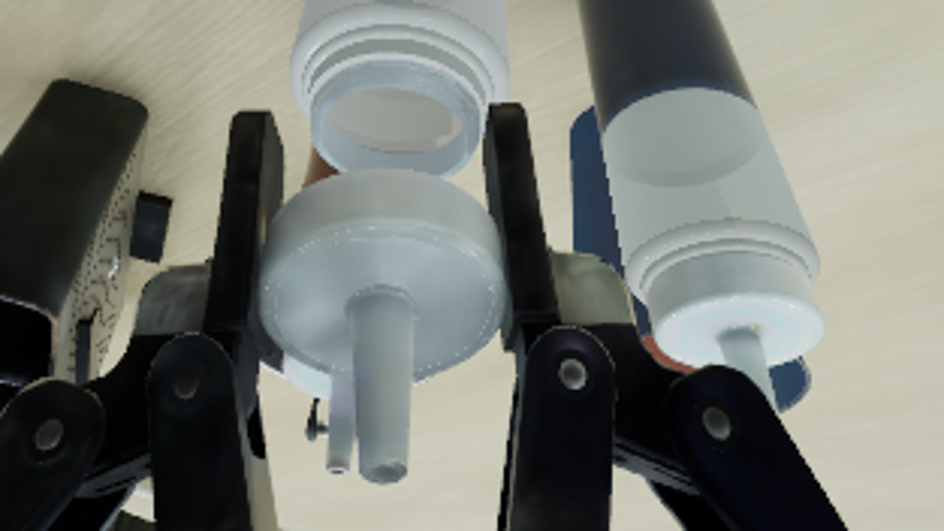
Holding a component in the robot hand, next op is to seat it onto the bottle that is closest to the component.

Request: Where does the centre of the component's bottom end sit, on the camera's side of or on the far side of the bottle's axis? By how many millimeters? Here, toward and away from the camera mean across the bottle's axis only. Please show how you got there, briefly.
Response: Leading end at (382, 253), bottle at (393, 139)
Gap along the axis ≈ 26.8 mm
Pushed straight on, it lands at (394, 126)
Its miss has a component of 12.9 px towards the camera
Scale that way ≈ 3.16 px/mm
Offset = 12.9 / 3.16 = 4.1 mm
=> 4.1 mm to the camera's side

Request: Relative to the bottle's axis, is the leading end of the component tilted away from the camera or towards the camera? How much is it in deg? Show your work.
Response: If it were straight, the component would be seen about 61° from end-on
It's seen about 51° from end-on
Its tail end leans 61 - 51 = 10° towards the camera, so its leading end points away from the camera
=> 10° away

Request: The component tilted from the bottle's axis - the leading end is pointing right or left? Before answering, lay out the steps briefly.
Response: Leading end at (382, 253)
30 mm back along its center line: (383, 443)
If it were straight, that would be at (362, 459)
The difference has a component of 18.7 px right
At about 7.42 px/mm, that's 18.7 / 7.42 = 2.5 mm
Its tail end leans asin(2.5 / 30) = 5° that way, so its leading end points left
=> Left
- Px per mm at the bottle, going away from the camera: 3.1
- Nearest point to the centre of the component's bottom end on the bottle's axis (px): (381, 265)
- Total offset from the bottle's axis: 4.1 mm
